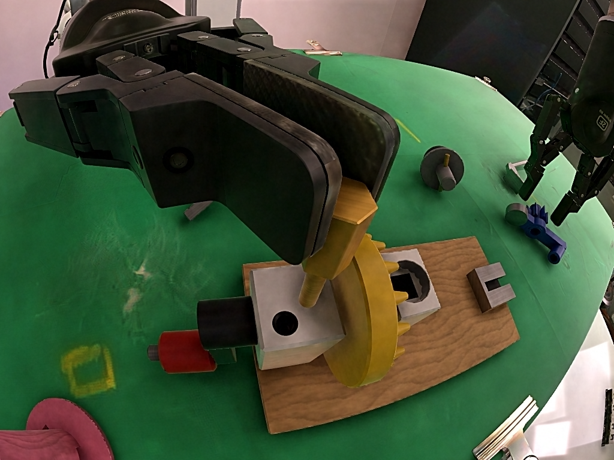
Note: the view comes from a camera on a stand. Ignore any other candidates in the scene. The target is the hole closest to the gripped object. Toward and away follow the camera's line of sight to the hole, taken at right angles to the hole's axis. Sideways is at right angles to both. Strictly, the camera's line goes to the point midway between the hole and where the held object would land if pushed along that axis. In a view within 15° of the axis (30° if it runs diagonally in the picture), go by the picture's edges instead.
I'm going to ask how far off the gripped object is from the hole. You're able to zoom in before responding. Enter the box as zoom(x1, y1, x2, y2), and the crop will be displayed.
zoom(260, 220, 370, 330)
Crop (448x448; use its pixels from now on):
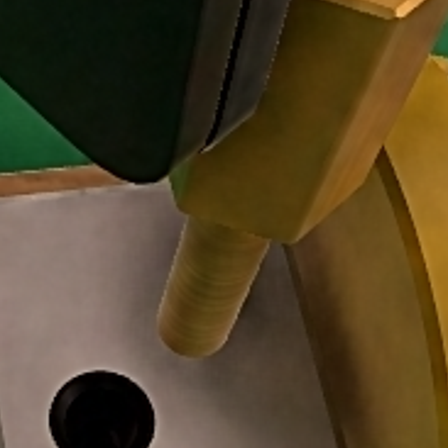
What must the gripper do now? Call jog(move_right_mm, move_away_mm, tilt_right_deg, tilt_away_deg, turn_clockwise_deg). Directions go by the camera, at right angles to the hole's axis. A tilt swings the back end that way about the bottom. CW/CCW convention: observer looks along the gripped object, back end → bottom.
jog(-3.0, -5.7, 3, -3, 0)
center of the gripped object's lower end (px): (191, 328)
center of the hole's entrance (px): (102, 420)
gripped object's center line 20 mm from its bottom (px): (246, 180)
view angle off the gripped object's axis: 25°
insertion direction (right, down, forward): [-0.17, 0.56, 0.81]
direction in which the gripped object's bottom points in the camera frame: [-0.15, 0.61, 0.78]
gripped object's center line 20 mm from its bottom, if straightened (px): (256, 200)
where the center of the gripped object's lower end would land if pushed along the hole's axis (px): (168, 373)
